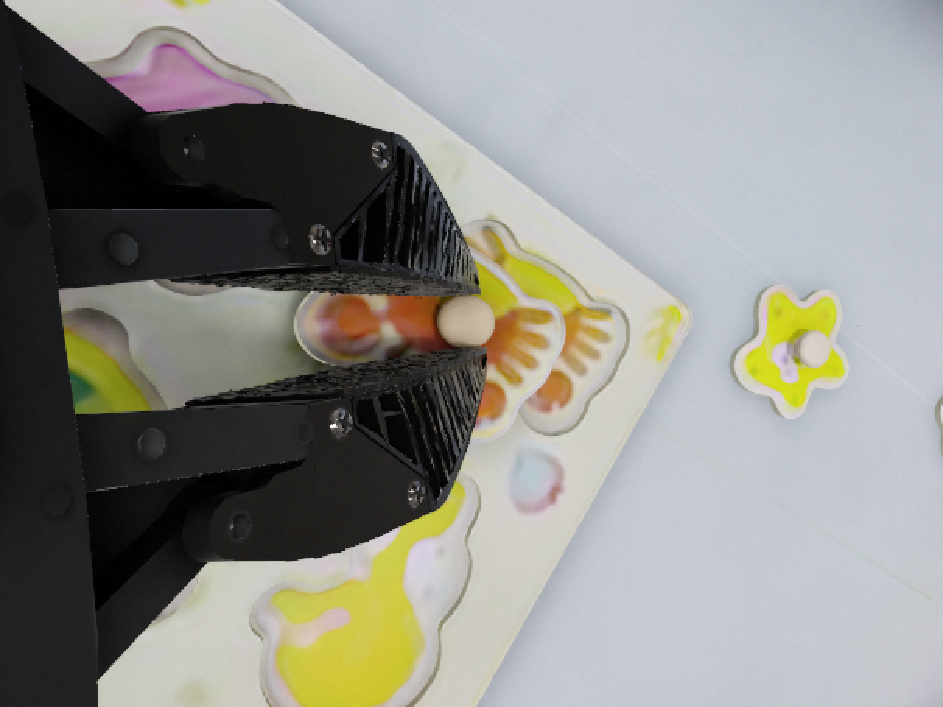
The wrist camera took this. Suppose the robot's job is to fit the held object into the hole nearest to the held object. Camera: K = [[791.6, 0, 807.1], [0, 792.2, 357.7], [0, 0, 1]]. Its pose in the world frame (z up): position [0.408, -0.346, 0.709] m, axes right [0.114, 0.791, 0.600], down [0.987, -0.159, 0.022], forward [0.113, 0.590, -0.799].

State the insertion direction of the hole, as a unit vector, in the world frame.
[0.00, 0.00, -1.00]
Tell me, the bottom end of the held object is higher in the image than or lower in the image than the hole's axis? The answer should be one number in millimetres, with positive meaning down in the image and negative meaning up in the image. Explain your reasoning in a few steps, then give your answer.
Leading end at (440, 327), hole at (522, 332)
Gap along the axis ≈ 12.0 mm
Pushed straight in, it lands at (430, 327)
Its miss has a component of 3.8 px up in the image
Scale that way ≈ 3.65 px/mm
Offset = 3.8 / 3.65 = 1.0 mm
Final answer: -1.0
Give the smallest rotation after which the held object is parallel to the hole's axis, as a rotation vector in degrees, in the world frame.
[7, -1, 0]
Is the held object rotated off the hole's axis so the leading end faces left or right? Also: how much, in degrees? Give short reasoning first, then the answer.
Leading end at (440, 327)
10 mm back along its center line: (455, 327)
If it were straight, that would be at (450, 327)
The difference has a component of 5.2 px right
At about 4.39 px/mm, that's 5.2 / 4.39 = 1.2 mm
Its tail end leans asin(1.2 / 10) = 7° that way, so its leading end points left
Final answer: 7° left
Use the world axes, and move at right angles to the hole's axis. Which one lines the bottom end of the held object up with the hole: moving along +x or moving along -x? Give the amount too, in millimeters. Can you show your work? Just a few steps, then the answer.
Move right ≈ 24.1 mm, along [0.14, 0.99, 0.00]
Move down in the image ≈ 1.0 mm, along [0.99, -0.14, 0.00]
x: 24.1 × 0.14 + 1.0 × 0.99 = 4.4 mm
Final answer: 4.4 mm +x
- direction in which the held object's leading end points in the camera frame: [-0.69, -0.02, 0.72]
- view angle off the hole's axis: 17°
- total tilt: 7°
